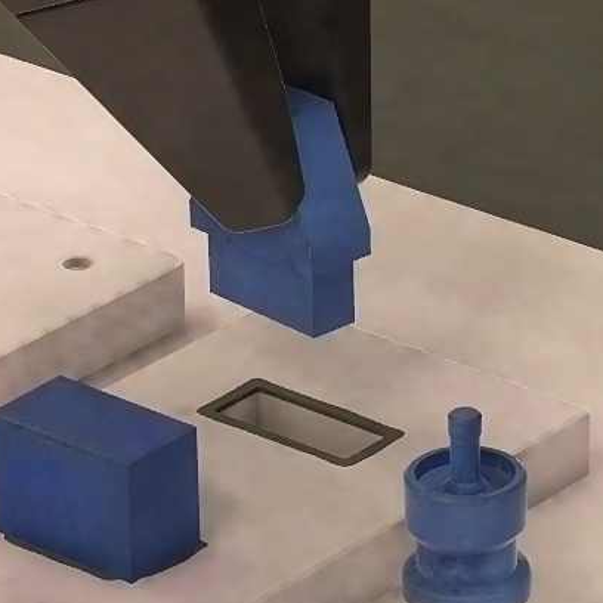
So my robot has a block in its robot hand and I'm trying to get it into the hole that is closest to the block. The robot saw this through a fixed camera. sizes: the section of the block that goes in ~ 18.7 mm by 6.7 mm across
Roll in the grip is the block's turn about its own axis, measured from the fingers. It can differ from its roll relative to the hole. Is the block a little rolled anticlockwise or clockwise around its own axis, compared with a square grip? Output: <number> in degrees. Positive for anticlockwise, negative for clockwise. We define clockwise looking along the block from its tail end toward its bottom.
-11
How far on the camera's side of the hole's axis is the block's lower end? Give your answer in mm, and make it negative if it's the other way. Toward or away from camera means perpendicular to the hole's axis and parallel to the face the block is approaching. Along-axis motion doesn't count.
-2.0
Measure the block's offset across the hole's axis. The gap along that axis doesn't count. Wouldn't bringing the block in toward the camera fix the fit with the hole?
Yes
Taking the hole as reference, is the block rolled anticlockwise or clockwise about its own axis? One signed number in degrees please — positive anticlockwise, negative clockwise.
-8
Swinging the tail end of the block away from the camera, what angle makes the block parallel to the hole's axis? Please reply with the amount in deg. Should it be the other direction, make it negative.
-1
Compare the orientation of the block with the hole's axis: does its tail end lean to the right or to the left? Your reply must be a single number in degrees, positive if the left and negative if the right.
0
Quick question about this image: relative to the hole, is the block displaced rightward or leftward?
It's displaced leftward.
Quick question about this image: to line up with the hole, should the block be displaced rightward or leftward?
It should be displaced rightward.
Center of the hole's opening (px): (301, 422)
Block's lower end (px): (281, 307)
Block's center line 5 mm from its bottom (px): (280, 268)
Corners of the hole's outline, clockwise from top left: (212, 410), (258, 385), (391, 434), (345, 459)
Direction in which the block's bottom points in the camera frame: [0.02, 0.90, 0.43]
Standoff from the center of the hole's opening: 14.3 mm
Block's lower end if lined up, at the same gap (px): (299, 314)
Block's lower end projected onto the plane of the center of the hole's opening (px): (283, 415)
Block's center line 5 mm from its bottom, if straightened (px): (281, 269)
